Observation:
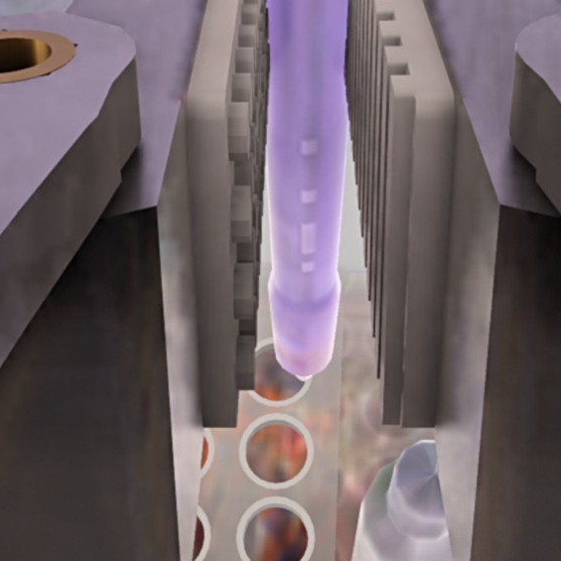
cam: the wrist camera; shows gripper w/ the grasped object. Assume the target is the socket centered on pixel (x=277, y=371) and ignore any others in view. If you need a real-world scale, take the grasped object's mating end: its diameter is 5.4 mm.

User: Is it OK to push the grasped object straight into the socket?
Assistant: No. Shift the grasped object 5 mm left. Then guide it straight in.
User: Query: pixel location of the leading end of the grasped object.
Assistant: (303, 377)
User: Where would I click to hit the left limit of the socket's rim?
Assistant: (246, 372)
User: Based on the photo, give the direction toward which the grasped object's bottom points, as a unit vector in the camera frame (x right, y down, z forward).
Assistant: [0.02, 0.56, 0.83]
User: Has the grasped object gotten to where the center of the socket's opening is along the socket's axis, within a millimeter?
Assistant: Yes
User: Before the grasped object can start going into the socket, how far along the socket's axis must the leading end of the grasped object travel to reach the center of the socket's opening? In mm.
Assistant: 1 mm
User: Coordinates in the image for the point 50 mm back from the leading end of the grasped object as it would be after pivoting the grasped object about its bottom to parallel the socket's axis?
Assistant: (300, 261)
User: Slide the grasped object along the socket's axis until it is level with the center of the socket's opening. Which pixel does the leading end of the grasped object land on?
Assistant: (303, 379)
